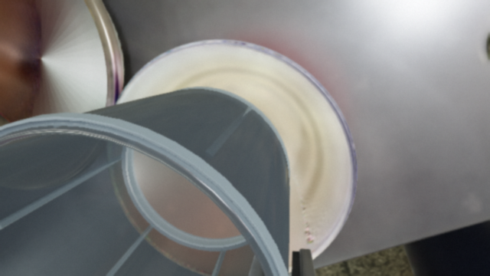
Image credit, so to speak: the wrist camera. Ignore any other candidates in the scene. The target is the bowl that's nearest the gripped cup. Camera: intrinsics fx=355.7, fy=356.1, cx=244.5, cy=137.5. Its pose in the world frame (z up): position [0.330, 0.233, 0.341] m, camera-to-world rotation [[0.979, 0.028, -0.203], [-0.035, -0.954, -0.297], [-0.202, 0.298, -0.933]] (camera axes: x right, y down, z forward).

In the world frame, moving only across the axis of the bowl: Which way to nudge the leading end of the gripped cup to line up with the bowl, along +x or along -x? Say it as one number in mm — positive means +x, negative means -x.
+10.4

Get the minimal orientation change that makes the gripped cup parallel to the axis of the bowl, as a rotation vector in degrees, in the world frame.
[0, 0, 0]

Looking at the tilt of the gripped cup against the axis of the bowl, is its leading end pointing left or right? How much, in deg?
0°

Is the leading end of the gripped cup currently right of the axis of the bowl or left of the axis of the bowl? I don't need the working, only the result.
left

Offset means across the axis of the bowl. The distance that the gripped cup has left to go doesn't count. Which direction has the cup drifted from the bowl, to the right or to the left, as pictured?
It has drifted to the left.

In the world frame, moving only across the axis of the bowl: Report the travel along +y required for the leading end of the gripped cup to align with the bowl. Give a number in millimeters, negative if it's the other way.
-6.2

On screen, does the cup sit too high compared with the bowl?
Yes

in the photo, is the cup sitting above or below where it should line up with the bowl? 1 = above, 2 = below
1
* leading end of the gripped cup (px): [206, 170]
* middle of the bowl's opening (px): [222, 173]
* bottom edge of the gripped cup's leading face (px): [208, 242]
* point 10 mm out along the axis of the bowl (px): [219, 178]
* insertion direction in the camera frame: [0.20, -0.30, 0.93]
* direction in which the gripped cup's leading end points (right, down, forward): [0.20, -0.29, 0.94]
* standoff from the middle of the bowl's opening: 9.1 mm
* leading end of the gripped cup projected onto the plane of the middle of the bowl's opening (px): [209, 165]
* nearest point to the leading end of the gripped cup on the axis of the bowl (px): [219, 178]
